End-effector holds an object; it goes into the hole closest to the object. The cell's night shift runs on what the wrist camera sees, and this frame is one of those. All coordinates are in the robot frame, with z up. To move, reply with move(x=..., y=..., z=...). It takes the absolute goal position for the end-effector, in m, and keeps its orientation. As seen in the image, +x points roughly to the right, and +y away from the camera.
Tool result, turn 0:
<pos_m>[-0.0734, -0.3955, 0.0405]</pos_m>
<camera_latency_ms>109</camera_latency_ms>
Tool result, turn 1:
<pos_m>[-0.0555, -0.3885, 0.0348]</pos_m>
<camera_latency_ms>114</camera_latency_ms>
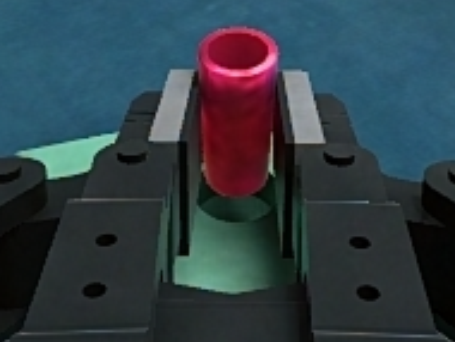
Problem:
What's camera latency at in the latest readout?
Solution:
114 ms
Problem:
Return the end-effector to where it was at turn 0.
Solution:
move(x=-0.0734, y=-0.3955, z=0.0405)
